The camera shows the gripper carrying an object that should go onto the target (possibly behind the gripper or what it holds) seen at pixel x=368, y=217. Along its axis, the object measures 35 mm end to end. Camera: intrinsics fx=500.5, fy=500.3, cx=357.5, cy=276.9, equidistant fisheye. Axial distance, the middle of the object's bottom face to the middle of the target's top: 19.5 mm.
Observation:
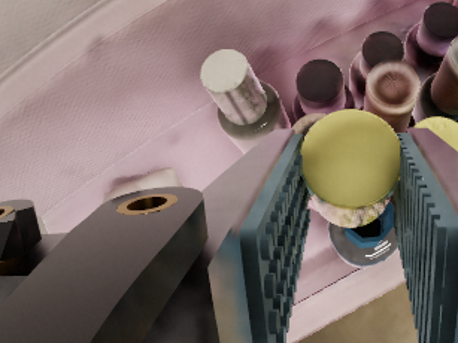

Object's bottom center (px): (350, 188)
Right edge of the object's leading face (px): (390, 188)
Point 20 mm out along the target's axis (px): (371, 208)
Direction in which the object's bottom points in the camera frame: [-0.02, 0.00, 1.00]
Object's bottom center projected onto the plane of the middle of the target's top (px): (351, 199)

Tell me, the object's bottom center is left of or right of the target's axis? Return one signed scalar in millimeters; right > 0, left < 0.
-5.4

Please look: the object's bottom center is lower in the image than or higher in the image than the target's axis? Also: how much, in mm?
Higher, 5.4 mm

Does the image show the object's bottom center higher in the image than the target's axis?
Yes
